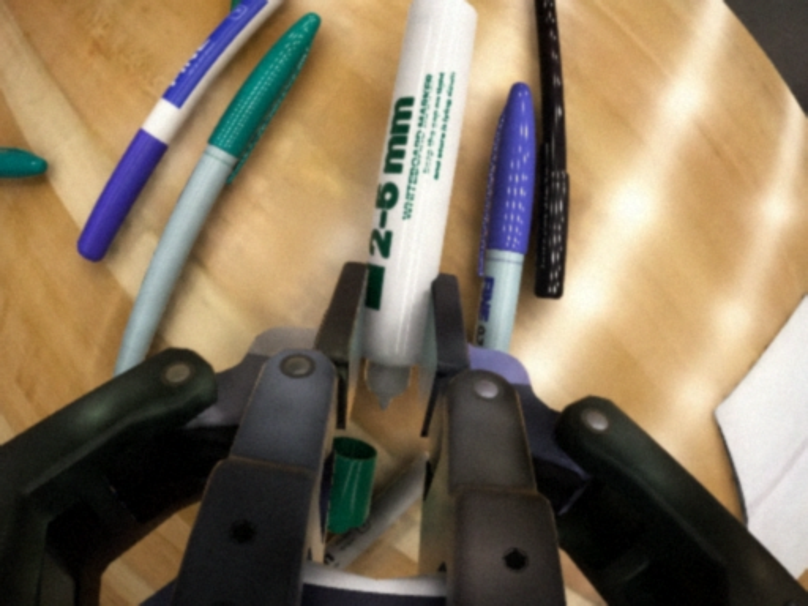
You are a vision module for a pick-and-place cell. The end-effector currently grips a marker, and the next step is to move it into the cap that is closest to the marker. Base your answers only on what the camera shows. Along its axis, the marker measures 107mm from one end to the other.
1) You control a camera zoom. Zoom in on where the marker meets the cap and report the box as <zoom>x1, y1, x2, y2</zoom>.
<zoom>240, 270, 500, 530</zoom>
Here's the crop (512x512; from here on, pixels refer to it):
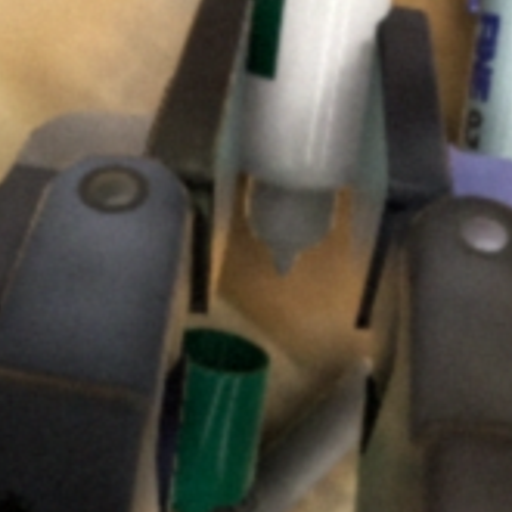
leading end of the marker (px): (281, 274)
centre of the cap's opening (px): (219, 350)
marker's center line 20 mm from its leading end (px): (302, 135)
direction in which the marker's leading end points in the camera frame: [-0.15, 0.97, 0.19]
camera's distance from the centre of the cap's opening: 11.7 cm
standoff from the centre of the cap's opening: 15 mm
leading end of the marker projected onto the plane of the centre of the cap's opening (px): (257, 369)
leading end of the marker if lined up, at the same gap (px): (241, 257)
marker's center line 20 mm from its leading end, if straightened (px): (317, 134)

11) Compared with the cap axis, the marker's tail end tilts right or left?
left

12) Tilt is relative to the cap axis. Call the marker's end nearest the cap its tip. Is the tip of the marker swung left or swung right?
It's swung right.

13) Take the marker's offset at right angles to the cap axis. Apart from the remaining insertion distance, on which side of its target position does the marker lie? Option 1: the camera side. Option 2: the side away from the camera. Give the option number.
1

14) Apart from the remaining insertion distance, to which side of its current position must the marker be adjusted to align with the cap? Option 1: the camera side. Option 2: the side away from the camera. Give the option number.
2

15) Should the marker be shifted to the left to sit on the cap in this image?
Yes

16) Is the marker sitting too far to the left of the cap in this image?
No

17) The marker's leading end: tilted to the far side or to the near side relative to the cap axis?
far side

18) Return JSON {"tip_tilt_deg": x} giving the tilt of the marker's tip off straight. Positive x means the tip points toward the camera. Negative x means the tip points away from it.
{"tip_tilt_deg": -8}
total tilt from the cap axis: 9 degrees
